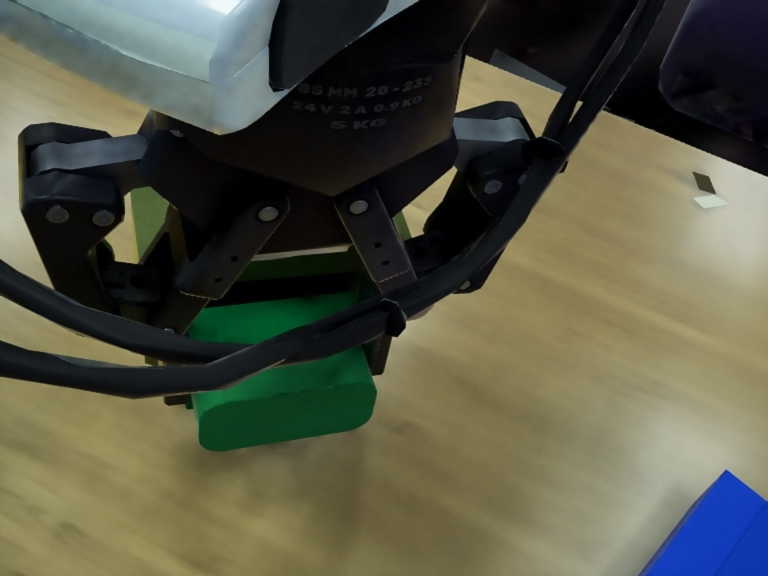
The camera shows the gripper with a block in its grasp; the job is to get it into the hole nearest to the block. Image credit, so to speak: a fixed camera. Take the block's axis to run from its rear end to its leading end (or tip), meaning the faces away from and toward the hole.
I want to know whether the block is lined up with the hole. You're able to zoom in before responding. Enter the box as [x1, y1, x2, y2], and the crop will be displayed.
[50, 150, 450, 550]
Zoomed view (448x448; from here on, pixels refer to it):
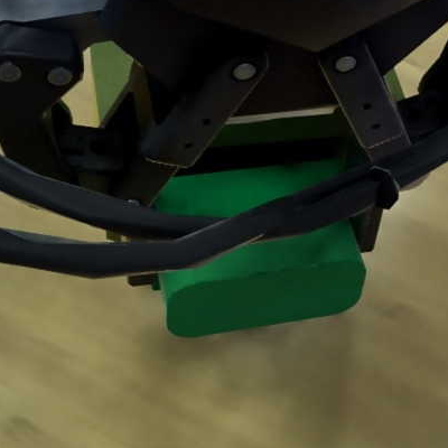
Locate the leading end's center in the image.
[242, 201]
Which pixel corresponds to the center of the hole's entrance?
[254, 175]
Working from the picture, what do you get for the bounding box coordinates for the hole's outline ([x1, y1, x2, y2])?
[154, 134, 356, 215]
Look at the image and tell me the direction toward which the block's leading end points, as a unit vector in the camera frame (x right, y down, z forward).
[-0.28, -0.72, 0.64]
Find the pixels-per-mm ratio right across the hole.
3.1
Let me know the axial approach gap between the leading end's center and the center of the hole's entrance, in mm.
8.7 mm
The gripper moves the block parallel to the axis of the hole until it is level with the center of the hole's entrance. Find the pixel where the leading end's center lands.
[238, 180]
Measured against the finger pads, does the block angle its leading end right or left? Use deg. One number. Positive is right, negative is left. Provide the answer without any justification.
0
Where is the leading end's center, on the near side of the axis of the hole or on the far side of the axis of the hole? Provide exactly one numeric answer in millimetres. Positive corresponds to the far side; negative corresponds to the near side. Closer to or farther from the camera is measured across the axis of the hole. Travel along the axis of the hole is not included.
0.7
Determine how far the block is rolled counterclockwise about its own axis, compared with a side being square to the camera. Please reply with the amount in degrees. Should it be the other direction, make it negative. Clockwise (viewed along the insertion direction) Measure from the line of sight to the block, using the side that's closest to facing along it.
-12
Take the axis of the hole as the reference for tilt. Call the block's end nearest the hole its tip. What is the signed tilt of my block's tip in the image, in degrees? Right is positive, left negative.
-2°
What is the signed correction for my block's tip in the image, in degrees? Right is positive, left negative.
2°
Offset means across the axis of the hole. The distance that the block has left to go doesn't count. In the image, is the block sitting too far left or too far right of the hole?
Left
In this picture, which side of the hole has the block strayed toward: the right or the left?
It has strayed toward the left.
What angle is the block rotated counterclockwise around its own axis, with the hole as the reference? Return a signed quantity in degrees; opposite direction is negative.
1
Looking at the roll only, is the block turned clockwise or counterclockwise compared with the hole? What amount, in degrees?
counterclockwise, 1 degree
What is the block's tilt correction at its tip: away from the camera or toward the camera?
The tip needs 4° toward the camera.
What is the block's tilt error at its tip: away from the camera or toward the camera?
The tip is off by 4° away from the camera.
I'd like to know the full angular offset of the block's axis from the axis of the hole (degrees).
4 degrees
